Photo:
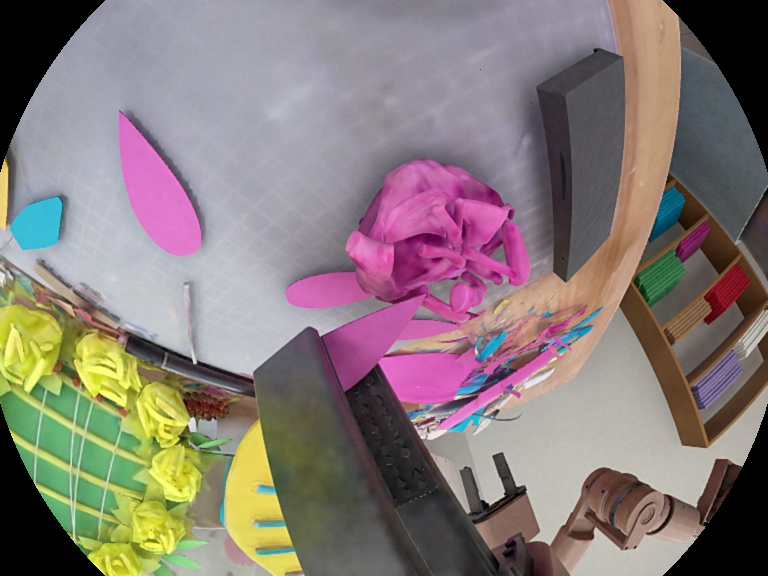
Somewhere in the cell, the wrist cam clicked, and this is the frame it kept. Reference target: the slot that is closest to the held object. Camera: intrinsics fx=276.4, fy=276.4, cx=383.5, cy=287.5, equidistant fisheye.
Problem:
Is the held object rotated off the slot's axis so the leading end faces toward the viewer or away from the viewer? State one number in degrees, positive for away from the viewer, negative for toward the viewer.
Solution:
-1

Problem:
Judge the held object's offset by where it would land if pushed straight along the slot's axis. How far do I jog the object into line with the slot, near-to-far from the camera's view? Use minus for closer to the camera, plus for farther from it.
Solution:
+5.1 mm

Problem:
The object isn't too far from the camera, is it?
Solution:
No, it isn't.

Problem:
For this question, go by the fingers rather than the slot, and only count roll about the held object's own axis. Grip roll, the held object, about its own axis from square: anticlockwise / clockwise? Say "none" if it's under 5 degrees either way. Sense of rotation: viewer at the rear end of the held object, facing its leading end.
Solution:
Anticlockwise

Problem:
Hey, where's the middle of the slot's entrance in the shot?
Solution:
(563, 176)

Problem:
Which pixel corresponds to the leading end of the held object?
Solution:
(426, 293)

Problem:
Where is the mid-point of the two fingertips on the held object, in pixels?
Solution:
(321, 369)

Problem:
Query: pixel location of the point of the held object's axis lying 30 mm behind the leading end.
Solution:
(350, 352)

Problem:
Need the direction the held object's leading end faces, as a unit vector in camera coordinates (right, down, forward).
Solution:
[0.77, -0.63, -0.14]

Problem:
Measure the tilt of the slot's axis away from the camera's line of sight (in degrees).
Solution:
53 degrees

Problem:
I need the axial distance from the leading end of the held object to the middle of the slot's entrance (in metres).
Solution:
0.0652 m

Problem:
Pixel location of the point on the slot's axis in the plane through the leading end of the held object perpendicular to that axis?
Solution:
(427, 293)

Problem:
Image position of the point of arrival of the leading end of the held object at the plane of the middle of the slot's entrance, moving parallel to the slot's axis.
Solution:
(568, 170)

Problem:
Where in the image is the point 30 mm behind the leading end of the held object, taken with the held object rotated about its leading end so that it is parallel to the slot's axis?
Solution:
(350, 353)

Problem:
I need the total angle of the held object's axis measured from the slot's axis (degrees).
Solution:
1 degree
